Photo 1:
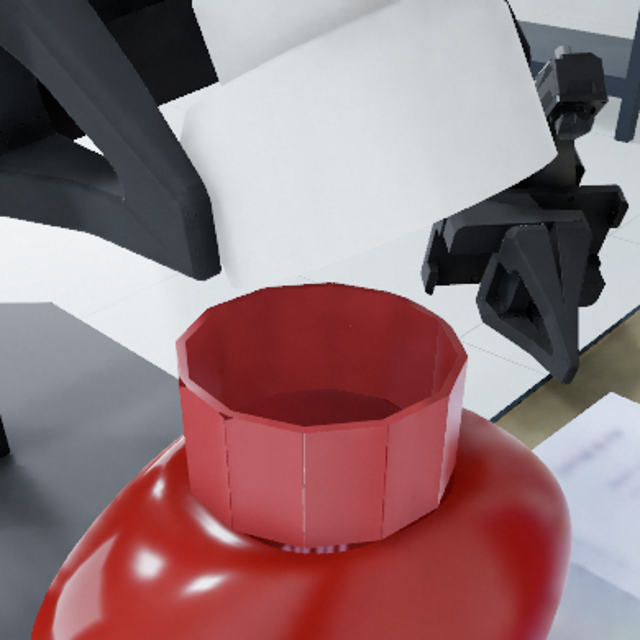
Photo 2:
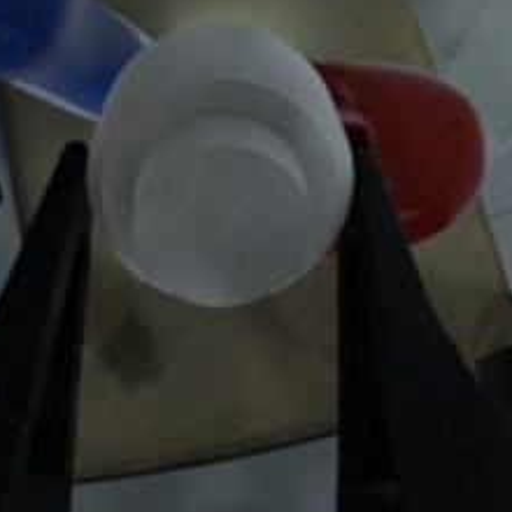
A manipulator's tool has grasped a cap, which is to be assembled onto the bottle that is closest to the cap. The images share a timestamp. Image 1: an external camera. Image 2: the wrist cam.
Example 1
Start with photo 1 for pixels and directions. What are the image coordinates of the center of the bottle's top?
(319, 347)
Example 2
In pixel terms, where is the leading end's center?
(386, 220)
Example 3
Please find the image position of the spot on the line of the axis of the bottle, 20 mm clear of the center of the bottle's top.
(318, 209)
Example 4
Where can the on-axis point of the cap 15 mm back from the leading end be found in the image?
(345, 108)
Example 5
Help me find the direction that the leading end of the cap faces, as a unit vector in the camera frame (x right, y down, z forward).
[0.38, 0.87, 0.31]
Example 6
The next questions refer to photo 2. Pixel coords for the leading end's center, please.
(218, 145)
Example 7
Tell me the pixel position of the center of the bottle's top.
(282, 151)
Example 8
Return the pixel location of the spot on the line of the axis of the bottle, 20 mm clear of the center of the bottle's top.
(273, 144)
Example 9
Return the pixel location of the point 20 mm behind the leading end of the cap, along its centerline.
(219, 191)
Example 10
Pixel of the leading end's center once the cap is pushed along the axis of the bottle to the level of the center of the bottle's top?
(231, 151)
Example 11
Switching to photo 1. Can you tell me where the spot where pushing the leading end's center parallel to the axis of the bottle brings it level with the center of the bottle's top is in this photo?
(381, 327)
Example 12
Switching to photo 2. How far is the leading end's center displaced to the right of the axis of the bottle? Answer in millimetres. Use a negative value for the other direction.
-10.5
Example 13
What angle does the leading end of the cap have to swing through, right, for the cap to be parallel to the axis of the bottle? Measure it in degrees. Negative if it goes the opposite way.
9
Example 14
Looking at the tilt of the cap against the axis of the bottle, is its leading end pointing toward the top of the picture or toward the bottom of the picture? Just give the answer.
Up
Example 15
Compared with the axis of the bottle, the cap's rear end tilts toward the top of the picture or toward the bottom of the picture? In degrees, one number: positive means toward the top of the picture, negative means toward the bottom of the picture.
-27
